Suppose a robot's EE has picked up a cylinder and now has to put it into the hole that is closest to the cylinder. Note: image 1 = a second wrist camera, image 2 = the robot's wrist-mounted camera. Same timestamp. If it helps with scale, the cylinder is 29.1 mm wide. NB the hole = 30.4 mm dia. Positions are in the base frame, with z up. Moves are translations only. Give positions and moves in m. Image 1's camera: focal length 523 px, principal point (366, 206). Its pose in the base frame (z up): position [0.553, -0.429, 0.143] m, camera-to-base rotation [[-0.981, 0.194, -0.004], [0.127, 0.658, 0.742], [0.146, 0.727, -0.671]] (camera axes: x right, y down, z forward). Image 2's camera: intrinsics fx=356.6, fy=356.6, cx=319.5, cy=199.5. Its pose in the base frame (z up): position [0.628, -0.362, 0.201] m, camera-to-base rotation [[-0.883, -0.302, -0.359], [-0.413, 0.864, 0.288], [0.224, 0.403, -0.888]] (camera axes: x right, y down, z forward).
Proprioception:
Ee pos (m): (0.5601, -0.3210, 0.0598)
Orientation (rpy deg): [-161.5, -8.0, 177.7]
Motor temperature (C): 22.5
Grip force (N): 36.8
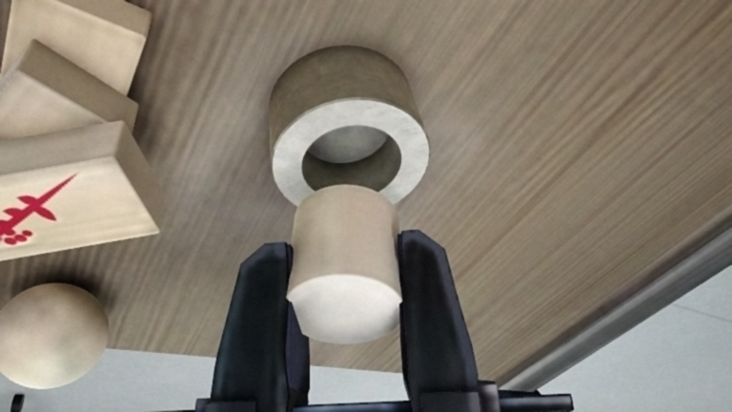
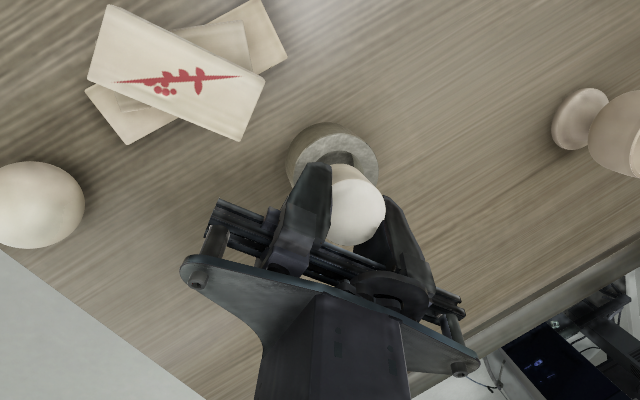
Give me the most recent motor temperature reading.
22.5 C

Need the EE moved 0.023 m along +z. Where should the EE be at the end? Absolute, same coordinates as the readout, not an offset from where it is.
(0.5601, -0.3210, 0.0828)

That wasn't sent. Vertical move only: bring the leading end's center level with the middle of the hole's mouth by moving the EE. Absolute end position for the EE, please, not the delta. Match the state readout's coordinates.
(0.5601, -0.3210, 0.0395)
